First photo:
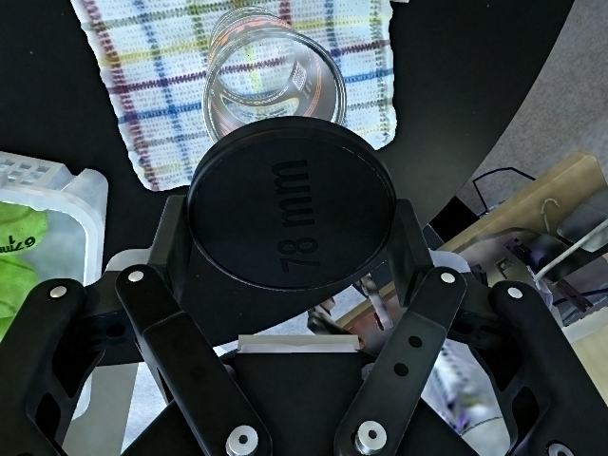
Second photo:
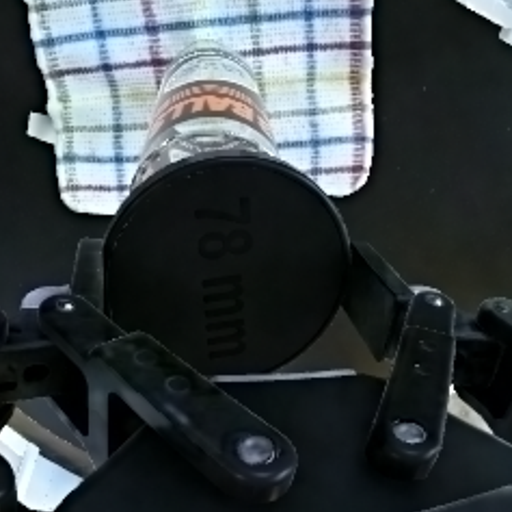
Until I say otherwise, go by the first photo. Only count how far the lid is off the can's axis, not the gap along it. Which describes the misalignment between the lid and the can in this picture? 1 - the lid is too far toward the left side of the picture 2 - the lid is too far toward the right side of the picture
1
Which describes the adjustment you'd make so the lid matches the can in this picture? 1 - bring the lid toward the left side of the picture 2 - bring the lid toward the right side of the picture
2
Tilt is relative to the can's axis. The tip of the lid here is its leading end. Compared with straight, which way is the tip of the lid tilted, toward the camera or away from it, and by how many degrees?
Toward the camera, 7.1°
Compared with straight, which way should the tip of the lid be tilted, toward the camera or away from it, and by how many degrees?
Away from the camera, 7.1°
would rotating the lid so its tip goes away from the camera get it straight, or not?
yes
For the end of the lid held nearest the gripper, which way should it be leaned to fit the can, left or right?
right
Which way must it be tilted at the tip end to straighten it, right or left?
left
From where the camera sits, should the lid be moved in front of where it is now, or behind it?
in front
